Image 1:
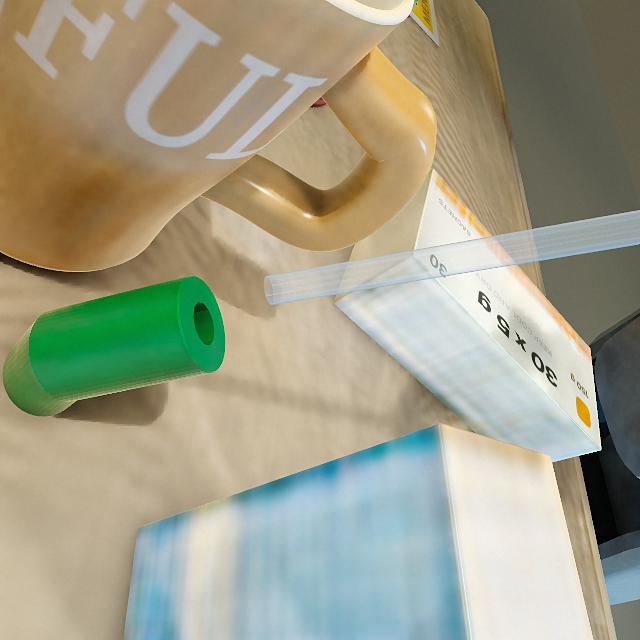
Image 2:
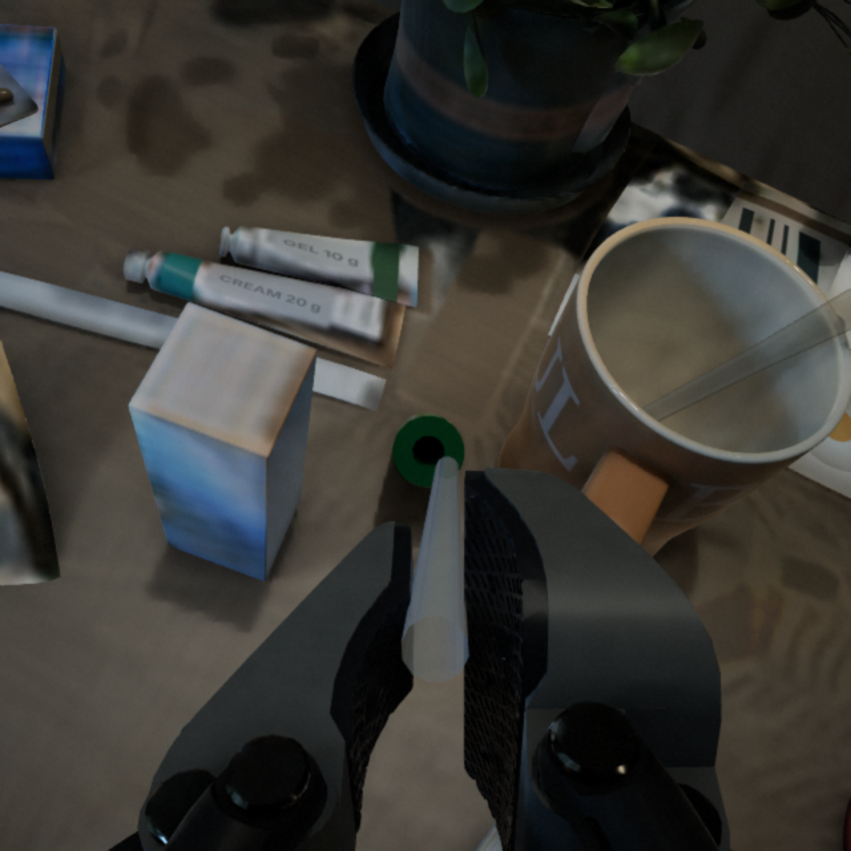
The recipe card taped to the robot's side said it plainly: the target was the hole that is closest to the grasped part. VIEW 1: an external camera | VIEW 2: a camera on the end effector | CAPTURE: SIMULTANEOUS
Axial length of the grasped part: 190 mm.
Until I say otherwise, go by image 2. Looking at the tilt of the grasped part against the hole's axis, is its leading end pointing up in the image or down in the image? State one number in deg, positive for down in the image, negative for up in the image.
-1

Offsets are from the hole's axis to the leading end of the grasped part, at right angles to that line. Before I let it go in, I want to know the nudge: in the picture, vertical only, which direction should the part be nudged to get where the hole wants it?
Up

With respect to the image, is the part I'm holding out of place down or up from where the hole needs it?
down

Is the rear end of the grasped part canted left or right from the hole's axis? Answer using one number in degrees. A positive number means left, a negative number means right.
3

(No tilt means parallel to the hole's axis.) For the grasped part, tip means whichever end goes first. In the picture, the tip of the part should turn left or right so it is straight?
left

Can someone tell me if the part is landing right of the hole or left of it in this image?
It's landing right of it.

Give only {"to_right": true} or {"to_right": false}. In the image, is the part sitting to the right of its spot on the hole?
{"to_right": true}

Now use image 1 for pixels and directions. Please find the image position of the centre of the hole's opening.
(204, 323)

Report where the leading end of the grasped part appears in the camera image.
(268, 290)

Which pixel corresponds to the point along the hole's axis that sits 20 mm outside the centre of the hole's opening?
(274, 307)

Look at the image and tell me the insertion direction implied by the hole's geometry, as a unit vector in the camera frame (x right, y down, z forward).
[-0.95, 0.21, 0.22]

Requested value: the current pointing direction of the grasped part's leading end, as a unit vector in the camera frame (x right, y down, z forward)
[-0.97, 0.15, 0.21]

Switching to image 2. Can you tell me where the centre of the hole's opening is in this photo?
(428, 451)

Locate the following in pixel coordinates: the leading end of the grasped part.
(447, 467)

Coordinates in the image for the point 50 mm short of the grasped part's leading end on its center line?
(445, 487)

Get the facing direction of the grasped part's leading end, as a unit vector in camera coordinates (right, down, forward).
[0.03, -0.06, 1.00]

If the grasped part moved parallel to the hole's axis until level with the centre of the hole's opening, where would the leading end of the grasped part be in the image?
(444, 463)

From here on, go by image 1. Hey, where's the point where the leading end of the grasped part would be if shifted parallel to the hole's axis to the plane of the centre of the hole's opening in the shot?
(208, 304)

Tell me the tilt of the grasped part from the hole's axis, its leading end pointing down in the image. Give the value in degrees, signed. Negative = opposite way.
-3

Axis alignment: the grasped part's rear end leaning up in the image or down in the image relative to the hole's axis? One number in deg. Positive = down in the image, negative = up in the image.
3
